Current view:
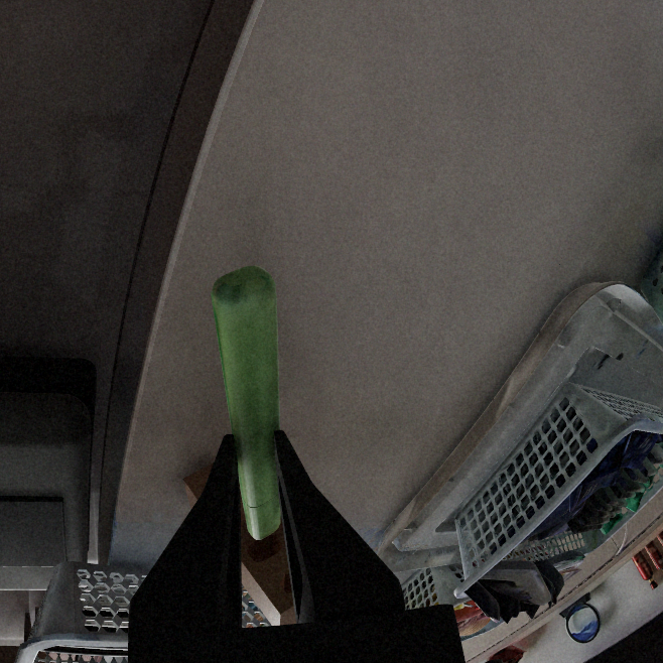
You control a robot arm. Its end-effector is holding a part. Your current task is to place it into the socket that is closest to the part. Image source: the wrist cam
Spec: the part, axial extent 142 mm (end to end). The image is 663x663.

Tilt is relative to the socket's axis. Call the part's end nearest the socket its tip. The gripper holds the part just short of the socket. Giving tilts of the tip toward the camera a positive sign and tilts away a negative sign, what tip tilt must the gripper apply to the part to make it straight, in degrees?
+6°
